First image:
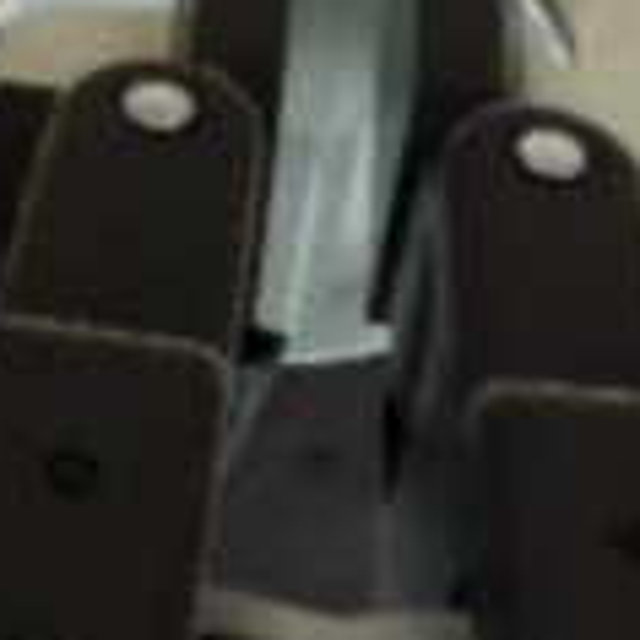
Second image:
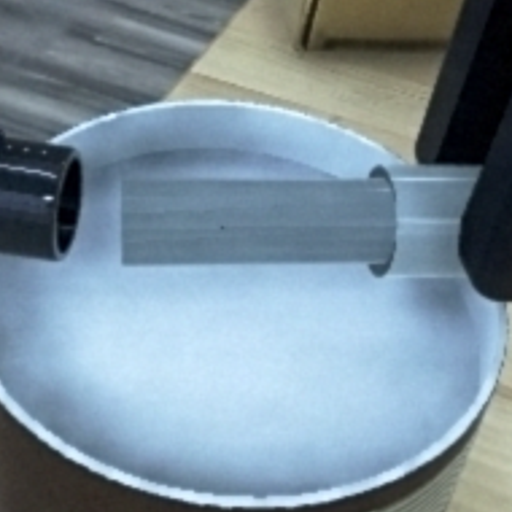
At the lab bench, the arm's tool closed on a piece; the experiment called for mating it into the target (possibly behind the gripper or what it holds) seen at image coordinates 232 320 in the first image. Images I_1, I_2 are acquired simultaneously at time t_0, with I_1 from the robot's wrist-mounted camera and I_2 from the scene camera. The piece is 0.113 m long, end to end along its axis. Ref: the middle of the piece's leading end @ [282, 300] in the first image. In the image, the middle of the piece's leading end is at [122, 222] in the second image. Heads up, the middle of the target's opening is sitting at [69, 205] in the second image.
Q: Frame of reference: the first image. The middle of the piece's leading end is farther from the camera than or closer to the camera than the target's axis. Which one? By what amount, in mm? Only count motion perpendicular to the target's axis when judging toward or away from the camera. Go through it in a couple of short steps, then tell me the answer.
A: The first image: leading end at [282, 300], target at [232, 320]
The second image: leading end at [122, 222], target at [69, 205]
Let g be the gap along the axis, d the offset away from the first image's camera, and s the offset to the right in the first image
s ≈ 3.6 mm
In the first image it looks 3.9 mm out along the axis: 0.72 g + 0.69 d - 0.01 s = 3.9
In the second image it looks 0.9 mm across the axis (down is positive): 0.87 d + 0.49 s = 0.9
Solving: g = 6.4 mm, d = -1.0 mm
So: closer, 1.0 mm
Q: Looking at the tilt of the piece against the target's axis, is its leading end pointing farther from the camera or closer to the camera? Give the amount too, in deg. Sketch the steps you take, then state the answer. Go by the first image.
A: If it were straight, the piece would be seen about 48° from end-on
It's seen about 45° from end-on
Its rear end leans 48 - 45 = 3° closer to the camera, so its leading end points farther from the camera
So: farther, 3°
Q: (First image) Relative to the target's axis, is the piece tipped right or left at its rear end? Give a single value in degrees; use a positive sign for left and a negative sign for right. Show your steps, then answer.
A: Leading end at [282, 300]
30 mm back along its center line: [323, 60]
If it were straight, that would be at [391, 71]
The difference has a component of 66.2 px left
At about 11.45 px/mm, that's 66.2 / 11.45 = 5.8 mm
Its rear end leans asin(5.8 / 30) = 11° that way, so its leading end points right
So: 11
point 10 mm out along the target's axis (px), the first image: [263, 253]
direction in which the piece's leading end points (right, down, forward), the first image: [-0.10, 0.75, 0.65]
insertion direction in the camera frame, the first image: [-0.30, 0.72, 0.62]
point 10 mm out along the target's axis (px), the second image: [162, 219]
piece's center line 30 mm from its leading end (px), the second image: [408, 221]
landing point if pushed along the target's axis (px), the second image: [60, 213]
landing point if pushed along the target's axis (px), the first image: [262, 341]
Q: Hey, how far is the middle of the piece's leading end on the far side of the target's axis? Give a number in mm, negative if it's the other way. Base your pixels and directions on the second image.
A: -3.6
